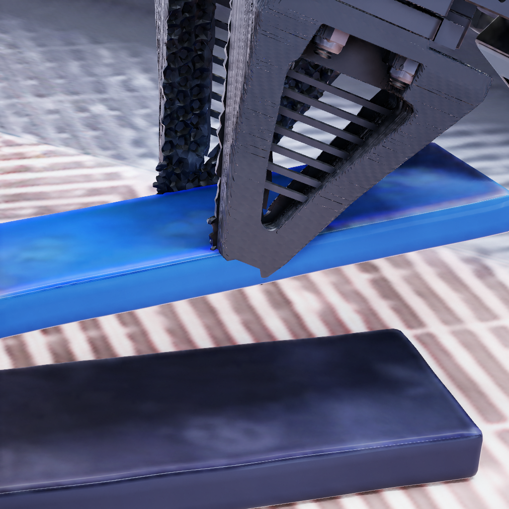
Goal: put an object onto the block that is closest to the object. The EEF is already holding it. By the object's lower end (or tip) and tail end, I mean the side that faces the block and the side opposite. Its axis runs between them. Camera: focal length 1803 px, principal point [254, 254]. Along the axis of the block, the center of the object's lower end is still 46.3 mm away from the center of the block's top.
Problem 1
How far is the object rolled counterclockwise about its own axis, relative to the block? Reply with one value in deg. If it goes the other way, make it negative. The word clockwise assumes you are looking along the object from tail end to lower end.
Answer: 1

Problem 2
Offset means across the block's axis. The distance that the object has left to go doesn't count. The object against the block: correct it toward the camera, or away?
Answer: toward the camera

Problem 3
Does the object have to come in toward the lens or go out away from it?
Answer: in

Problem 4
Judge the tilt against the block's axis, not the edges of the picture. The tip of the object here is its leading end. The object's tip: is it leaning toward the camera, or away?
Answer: toward

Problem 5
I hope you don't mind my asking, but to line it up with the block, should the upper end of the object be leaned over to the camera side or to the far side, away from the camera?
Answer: Camera side

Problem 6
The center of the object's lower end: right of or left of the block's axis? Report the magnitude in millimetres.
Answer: Right, 4.0 mm

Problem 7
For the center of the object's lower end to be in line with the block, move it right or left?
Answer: Left

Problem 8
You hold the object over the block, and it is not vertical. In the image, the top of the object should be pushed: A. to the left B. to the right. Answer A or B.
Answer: B

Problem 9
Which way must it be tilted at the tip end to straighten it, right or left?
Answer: left

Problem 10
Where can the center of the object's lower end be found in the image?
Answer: [232, 252]

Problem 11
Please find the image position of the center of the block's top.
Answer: [208, 402]

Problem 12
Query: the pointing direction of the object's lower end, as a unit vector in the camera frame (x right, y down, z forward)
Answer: [0.09, 0.93, 0.36]

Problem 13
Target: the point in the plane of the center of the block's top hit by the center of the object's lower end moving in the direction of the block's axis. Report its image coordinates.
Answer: [223, 399]
